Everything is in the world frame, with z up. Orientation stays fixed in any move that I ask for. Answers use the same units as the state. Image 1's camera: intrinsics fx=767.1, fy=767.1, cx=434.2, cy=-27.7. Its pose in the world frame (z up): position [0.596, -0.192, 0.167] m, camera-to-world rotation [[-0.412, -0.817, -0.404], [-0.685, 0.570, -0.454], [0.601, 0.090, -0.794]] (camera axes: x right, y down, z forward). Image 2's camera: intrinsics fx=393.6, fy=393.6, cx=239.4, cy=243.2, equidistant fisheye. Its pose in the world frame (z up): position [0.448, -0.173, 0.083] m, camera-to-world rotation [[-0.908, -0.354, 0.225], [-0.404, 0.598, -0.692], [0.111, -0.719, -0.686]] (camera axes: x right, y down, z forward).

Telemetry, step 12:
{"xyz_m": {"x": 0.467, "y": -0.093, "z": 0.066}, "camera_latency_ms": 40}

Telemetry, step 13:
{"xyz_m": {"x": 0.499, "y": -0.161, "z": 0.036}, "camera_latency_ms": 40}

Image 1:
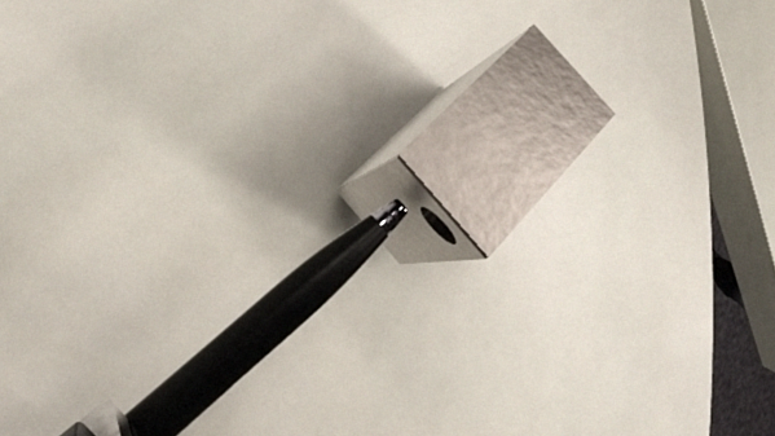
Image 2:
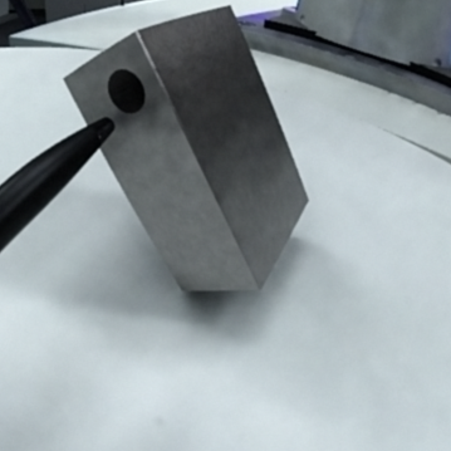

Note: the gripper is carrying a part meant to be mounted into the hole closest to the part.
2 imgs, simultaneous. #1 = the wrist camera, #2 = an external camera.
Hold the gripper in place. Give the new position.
{"x": 0.499, "y": -0.161, "z": 0.036}
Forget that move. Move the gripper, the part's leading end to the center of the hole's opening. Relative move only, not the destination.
{"x": -0.004, "y": -0.001, "z": 0.008}
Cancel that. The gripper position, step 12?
{"x": 0.467, "y": -0.093, "z": 0.066}
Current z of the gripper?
0.036 m
